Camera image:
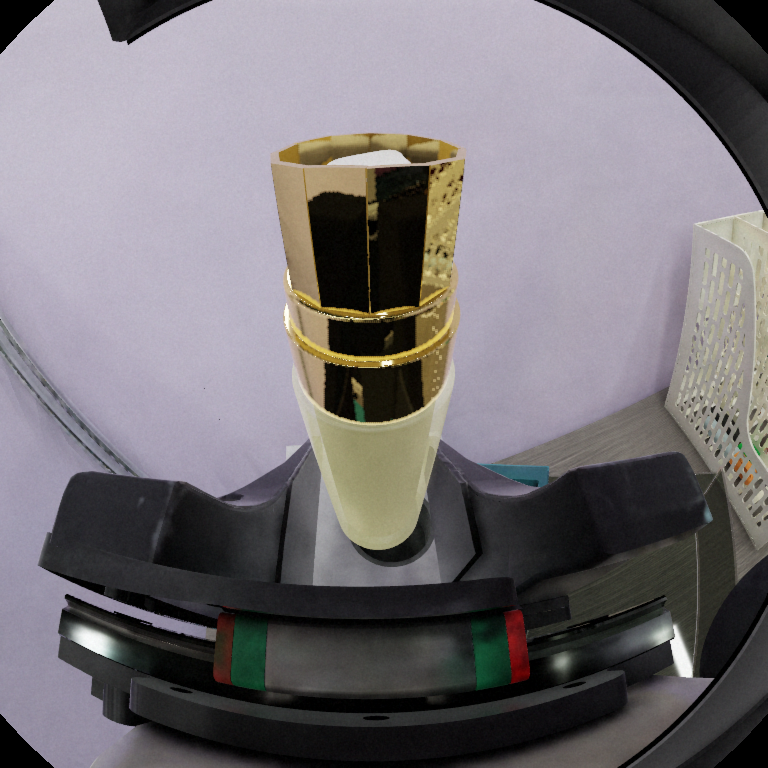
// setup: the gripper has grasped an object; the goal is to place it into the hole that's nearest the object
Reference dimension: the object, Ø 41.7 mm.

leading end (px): [378, 512]
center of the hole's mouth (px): [391, 524]
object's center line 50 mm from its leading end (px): [376, 471]
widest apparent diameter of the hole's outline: 79 px
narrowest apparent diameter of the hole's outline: 73 px
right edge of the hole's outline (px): [431, 522]
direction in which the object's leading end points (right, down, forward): [0.00, 0.65, 0.76]
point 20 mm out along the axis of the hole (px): [392, 512]
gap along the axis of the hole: 9 mm
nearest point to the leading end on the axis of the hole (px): [392, 519]
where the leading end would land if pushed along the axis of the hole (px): [378, 517]

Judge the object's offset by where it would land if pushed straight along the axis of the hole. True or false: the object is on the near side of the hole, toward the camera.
False

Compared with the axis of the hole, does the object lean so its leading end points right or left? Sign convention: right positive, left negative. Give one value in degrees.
-1

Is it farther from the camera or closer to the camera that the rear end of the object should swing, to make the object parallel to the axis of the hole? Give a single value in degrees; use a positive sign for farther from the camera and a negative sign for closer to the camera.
1

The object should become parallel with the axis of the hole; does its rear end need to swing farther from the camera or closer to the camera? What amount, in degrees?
farther, 1 degree
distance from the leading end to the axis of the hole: 8 mm
